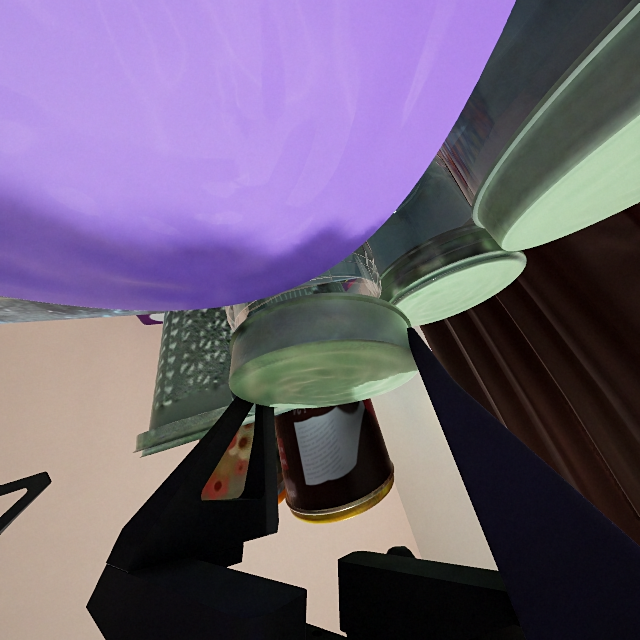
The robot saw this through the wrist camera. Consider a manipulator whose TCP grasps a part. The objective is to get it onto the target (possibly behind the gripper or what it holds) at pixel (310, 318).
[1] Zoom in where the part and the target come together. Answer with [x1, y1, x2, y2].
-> [120, 170, 400, 450]
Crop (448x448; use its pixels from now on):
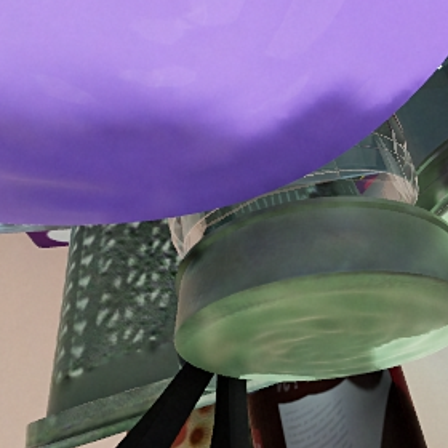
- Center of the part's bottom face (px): x=324, y=292
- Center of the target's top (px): x=304, y=237
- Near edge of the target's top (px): x=288, y=179
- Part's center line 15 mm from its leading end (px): x=329, y=333
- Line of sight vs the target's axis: 71°
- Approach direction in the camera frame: [-0.26, -0.91, 0.31]
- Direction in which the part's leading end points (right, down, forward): [-0.10, -0.80, 0.59]
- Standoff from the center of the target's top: 22 mm
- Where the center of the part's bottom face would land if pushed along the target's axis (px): x=308, y=235
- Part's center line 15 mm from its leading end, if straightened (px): x=335, y=334
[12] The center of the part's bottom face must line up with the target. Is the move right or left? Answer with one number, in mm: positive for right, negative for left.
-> -2
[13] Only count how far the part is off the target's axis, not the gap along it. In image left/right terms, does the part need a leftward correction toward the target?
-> Yes
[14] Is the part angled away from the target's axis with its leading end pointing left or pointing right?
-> Right
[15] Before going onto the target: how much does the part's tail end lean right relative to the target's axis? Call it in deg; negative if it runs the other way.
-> -8
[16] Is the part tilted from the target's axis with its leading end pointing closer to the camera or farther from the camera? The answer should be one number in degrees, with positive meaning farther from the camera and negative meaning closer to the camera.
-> 18
